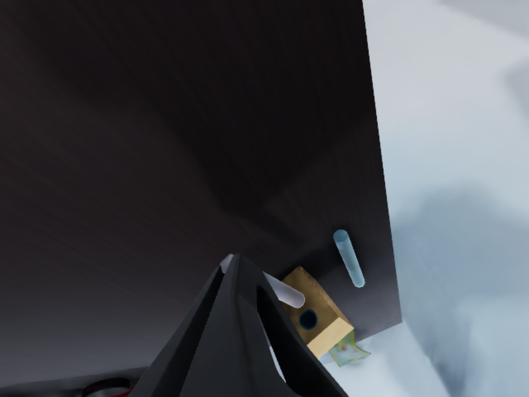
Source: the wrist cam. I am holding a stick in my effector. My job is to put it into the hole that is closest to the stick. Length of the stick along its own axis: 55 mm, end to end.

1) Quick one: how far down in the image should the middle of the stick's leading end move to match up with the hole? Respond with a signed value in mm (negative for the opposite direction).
6
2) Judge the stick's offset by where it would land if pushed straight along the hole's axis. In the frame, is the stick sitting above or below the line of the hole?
Above
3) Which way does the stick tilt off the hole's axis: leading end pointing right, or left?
right
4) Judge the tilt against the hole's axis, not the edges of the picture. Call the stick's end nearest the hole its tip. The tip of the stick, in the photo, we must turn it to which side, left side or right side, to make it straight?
left
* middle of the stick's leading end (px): (298, 300)
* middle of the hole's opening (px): (308, 319)
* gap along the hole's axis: 14 mm
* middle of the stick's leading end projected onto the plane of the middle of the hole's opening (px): (308, 306)
